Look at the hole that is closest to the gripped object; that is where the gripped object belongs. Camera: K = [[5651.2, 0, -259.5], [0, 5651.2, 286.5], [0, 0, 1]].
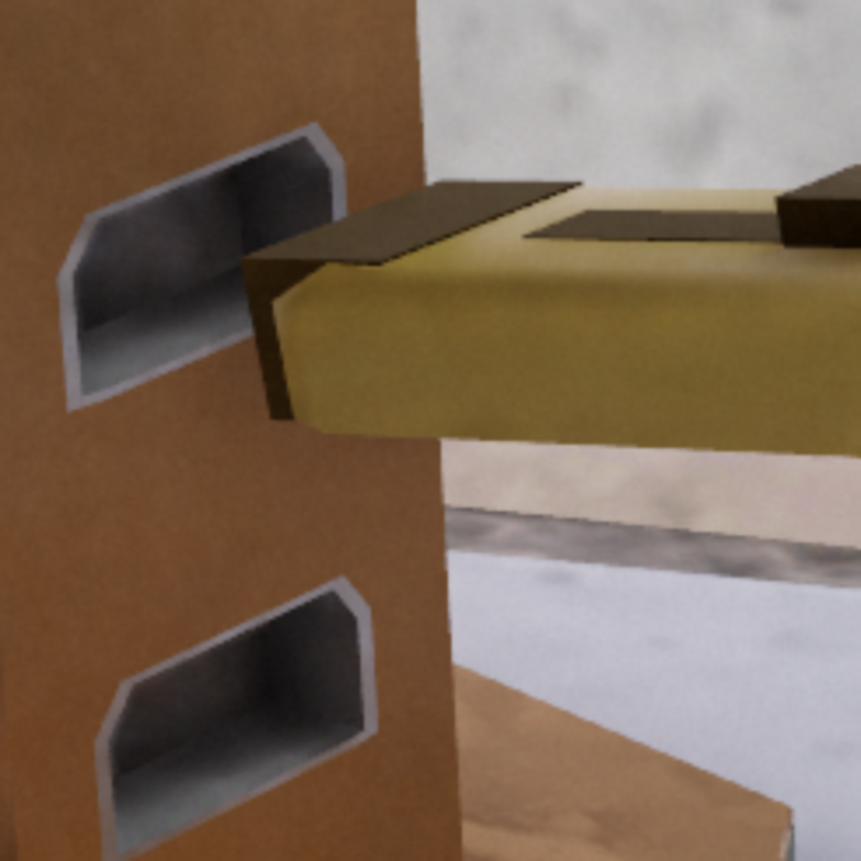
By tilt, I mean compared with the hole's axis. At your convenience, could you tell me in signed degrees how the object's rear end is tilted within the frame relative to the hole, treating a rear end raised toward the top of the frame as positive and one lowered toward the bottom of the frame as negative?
+9°
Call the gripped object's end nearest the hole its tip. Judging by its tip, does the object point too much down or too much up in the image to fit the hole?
down
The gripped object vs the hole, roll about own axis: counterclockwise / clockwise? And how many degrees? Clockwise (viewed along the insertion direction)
clockwise, 1°
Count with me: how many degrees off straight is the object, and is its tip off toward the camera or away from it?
5 degrees, away from the camera.
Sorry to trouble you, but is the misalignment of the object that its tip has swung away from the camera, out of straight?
Yes
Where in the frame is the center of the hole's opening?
(206, 261)
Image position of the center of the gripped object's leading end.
(356, 298)
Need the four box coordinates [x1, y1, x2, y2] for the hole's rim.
[73, 137, 336, 397]
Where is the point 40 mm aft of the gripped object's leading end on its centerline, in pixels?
(766, 310)
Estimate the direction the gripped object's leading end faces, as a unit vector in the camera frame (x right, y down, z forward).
[-0.63, -0.02, 0.78]
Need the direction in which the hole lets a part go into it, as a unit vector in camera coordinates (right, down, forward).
[-0.66, -0.20, 0.72]
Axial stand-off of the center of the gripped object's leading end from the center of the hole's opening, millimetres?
15.1 mm
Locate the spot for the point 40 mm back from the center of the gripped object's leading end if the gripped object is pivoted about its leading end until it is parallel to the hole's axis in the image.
(780, 410)
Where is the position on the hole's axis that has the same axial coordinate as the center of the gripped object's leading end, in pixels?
(352, 299)
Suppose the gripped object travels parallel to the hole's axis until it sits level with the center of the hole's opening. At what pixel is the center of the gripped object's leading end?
(211, 259)
